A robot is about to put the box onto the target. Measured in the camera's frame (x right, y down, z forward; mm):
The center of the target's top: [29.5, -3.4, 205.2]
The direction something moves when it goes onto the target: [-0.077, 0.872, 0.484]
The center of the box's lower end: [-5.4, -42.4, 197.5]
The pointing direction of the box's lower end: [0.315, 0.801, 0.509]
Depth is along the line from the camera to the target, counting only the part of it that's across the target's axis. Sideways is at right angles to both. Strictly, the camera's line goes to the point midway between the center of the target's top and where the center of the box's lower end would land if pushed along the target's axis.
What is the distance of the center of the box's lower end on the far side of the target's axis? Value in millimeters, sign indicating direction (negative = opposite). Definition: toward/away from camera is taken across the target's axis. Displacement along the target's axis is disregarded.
8.6
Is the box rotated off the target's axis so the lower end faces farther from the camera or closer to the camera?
Farther
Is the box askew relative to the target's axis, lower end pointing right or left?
Right
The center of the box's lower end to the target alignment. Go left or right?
Right
